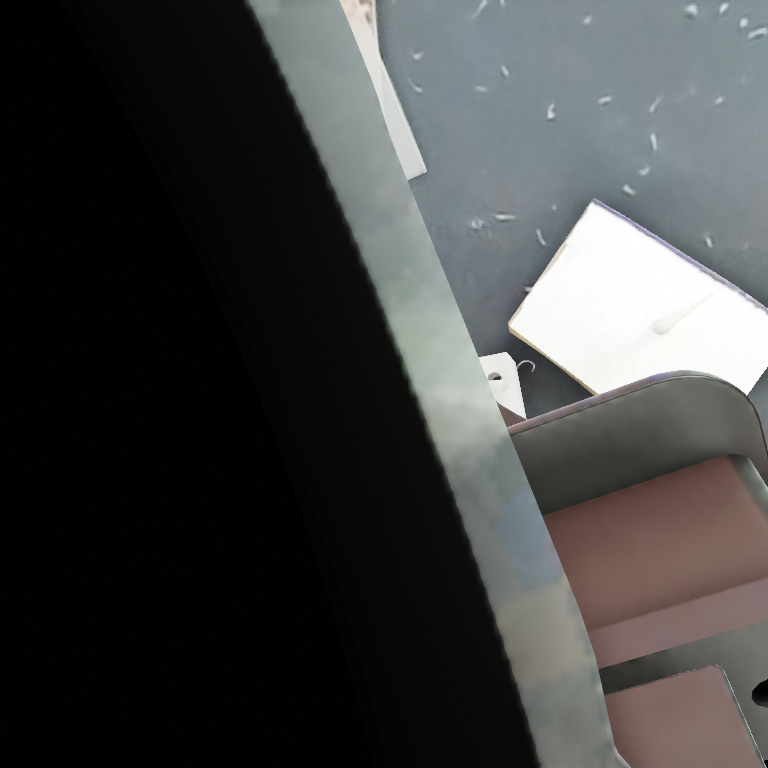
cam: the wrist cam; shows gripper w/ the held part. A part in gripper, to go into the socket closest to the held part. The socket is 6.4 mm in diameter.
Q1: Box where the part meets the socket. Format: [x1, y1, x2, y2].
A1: [460, 330, 560, 430]
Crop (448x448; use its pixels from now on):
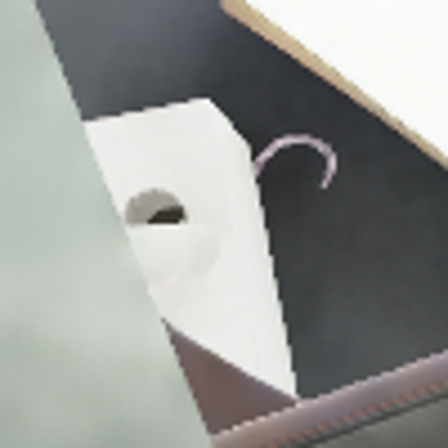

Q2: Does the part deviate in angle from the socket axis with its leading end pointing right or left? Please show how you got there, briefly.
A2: Leading end at (192, 249)
50 mm back along its center line: (147, 260)
If it were straight, that would be at (126, 196)
The difference has a component of 19.4 px right
At about 12.48 px/mm, that's 19.4 / 12.48 = 1.6 mm
Its tail end leans asin(1.6 / 50) = 2° that way, so its leading end points left
Final answer: left

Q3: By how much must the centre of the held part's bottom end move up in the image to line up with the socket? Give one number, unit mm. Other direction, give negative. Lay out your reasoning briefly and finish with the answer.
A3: Leading end at (192, 249), socket at (153, 222)
Gap along the axis ≈ 0.3 mm
Pushed straight in, it lands at (192, 249)
Its miss has a component of 28.0 px down in the image
Scale that way ≈ 10.7 px/mm
Offset = 28.0 / 10.7 = 2.6 mm
Final answer: 2.6

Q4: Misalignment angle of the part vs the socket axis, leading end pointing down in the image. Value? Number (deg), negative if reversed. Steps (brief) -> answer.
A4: Leading end at (192, 249)
50 mm back along its center line: (147, 260)
If it were straight, that would be at (126, 196)
The difference has a component of 63.6 px down in the image
At about 12.42 px/mm, that's 63.6 / 12.42 = 5.1 mm
Its tail end leans asin(5.1 / 50) = 6° that way, so its leading end points up in the image
Final answer: -6
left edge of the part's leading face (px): (165, 250)
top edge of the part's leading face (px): (191, 222)
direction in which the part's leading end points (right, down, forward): [0.21, -0.02, 0.98]
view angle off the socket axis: 8°
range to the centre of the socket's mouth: 36.0 cm
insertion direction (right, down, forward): [0.24, 0.09, 0.97]
